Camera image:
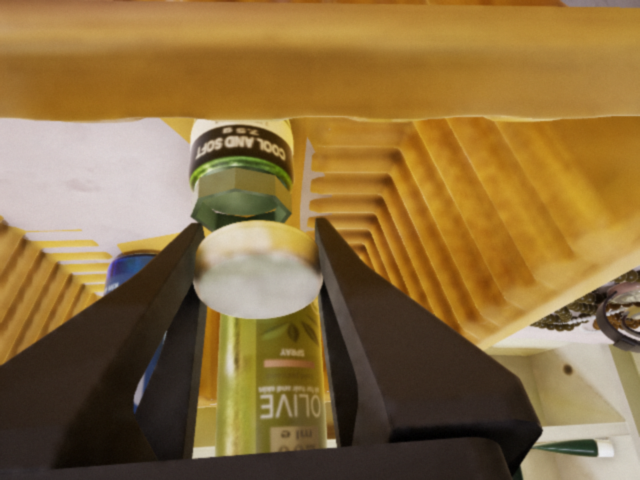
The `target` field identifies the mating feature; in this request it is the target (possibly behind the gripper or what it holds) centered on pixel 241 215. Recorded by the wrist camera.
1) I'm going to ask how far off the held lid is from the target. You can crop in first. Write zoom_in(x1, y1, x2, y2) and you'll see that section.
zoom_in(140, 160, 350, 370)
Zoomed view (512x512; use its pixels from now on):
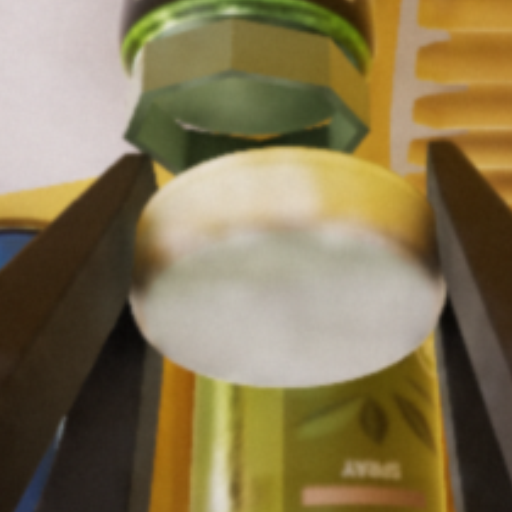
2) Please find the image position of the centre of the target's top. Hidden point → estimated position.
(247, 136)
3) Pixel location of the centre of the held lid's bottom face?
(290, 244)
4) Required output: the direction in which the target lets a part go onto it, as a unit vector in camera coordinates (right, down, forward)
[-0.06, -0.91, 0.42]
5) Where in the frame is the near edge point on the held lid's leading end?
(294, 144)
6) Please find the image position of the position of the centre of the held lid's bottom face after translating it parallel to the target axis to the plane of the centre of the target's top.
(290, 138)
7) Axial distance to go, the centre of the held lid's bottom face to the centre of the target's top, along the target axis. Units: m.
0.013 m
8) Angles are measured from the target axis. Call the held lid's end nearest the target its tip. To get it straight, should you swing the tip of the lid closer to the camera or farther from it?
closer
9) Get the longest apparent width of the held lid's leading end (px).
305 px
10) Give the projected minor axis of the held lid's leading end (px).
179 px
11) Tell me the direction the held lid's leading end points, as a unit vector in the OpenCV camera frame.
[-0.08, -0.78, 0.62]
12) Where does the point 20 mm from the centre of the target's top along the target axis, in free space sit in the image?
(244, 305)
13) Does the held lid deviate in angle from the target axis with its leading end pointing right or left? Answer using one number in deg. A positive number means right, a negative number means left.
0
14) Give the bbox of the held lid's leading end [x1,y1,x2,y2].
[135, 144, 440, 324]
